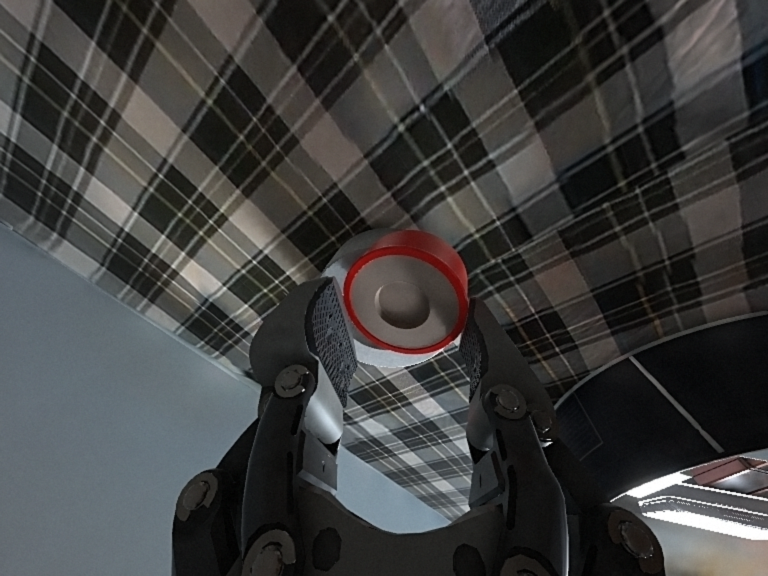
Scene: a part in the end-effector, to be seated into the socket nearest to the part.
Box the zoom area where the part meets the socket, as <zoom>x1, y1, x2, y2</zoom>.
<zoom>260, 80, 570, 390</zoom>
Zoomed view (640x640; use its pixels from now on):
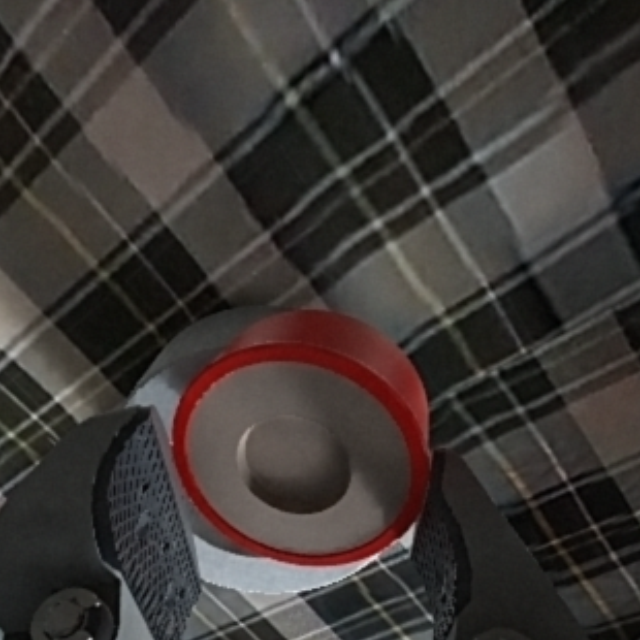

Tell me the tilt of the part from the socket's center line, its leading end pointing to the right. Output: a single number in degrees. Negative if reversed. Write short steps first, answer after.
Leading end at [314, 413]
20 mm back along its center line: [296, 457]
If it were straight, that would be at [311, 460]
The difference has a component of 15.6 px to the left
At about 4.84 px/mm, that's 15.6 / 4.84 = 3.2 mm
Its back end leans asin(3.2 / 20) = 9° that way, so its leading end points to the right
Answer: 9

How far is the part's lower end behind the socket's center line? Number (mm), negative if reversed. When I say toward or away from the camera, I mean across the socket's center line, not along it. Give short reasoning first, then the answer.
Leading end at [314, 413], socket at [254, 488]
Gap along the axis ≈ 4.4 mm
Pushed straight in, it lands at [315, 404]
Its miss has a component of 92.0 px toward the viewer
Scale that way ≈ 3.17 px/mm
Offset = 92.0 / 3.17 = 29.0 mm
Answer: -29.0
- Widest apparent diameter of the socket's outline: 190 px
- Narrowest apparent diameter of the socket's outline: 150 px
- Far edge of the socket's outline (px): [245, 556]
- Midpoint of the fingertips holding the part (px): [299, 453]
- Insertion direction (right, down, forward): [0.13, -0.51, 0.85]
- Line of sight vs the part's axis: 30°
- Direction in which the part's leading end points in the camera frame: [0.28, -0.48, 0.83]
